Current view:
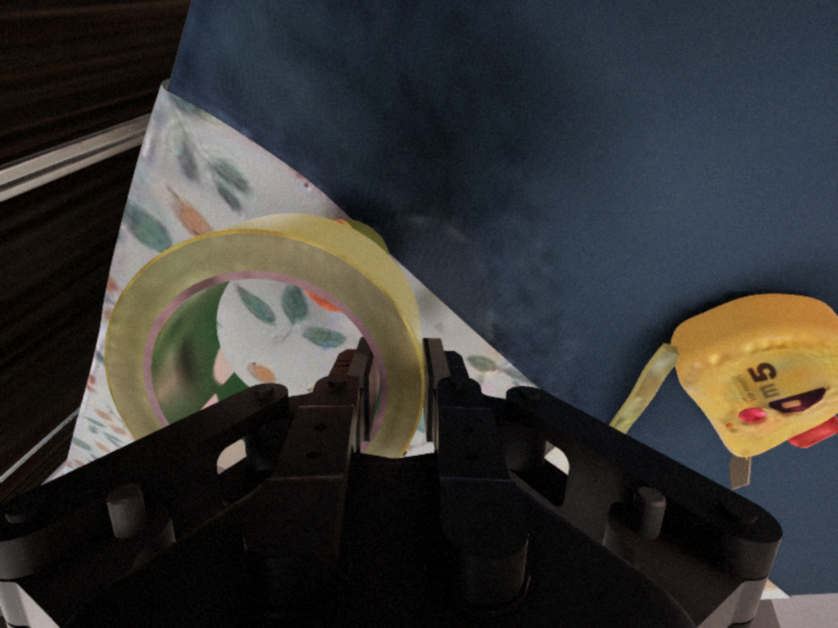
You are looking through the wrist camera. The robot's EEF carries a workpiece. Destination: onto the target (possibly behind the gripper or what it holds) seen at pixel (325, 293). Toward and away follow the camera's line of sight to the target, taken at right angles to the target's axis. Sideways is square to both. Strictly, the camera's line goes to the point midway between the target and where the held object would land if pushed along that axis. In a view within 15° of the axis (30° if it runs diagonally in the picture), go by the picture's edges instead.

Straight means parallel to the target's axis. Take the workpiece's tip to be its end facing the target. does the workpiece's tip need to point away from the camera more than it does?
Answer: no
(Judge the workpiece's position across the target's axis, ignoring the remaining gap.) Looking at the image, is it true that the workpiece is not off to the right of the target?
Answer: No
